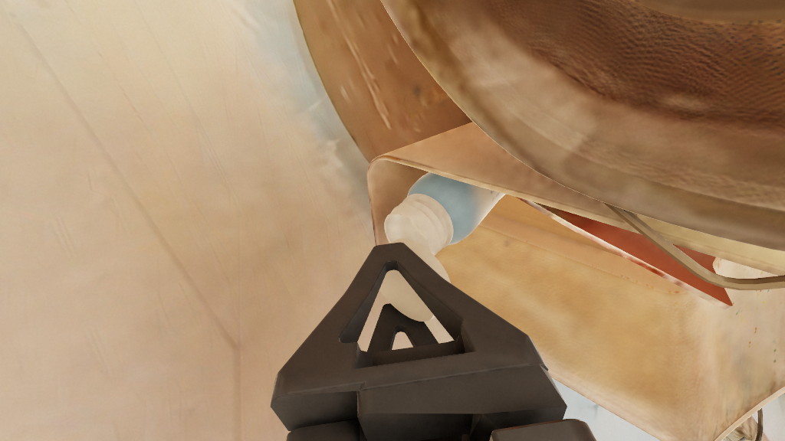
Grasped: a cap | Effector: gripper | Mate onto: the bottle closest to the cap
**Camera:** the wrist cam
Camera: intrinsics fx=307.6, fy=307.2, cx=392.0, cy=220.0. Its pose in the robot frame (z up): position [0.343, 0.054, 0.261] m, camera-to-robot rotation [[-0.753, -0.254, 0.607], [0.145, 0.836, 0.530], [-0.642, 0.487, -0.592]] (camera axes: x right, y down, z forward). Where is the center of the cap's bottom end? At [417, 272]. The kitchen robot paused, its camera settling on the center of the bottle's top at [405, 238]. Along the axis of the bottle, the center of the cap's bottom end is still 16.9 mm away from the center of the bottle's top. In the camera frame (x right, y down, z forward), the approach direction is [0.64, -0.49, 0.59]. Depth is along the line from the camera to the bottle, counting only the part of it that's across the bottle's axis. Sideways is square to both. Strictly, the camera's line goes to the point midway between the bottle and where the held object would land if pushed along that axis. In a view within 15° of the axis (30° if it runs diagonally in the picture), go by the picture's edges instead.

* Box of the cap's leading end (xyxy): [387, 238, 451, 304]
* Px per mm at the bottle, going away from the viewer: 1.0
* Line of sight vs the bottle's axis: 54 deg
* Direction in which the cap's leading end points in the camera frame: [0.66, -0.49, 0.57]
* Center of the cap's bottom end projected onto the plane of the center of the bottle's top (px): [436, 254]

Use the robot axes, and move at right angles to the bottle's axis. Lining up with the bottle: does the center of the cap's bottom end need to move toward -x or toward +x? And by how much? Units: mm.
21 mm +x

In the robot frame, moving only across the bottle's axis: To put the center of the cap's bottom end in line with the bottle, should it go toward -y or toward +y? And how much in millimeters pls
3 mm -y

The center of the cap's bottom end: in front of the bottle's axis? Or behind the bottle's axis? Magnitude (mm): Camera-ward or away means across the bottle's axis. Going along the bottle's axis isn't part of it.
11 mm in front

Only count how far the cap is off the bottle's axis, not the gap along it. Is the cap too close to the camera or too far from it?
Too close

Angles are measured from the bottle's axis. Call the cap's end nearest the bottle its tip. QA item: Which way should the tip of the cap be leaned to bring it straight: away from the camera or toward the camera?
The tip should be leaned 2° away from the camera.

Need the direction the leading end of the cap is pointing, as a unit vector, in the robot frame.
[-0.03, -0.01, -1.00]

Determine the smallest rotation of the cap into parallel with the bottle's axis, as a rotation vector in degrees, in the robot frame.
[1, -2, 0]

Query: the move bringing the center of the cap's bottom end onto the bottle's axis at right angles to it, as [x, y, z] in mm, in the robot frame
[20.6, -2.9, 0.0]
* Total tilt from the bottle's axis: 2 deg
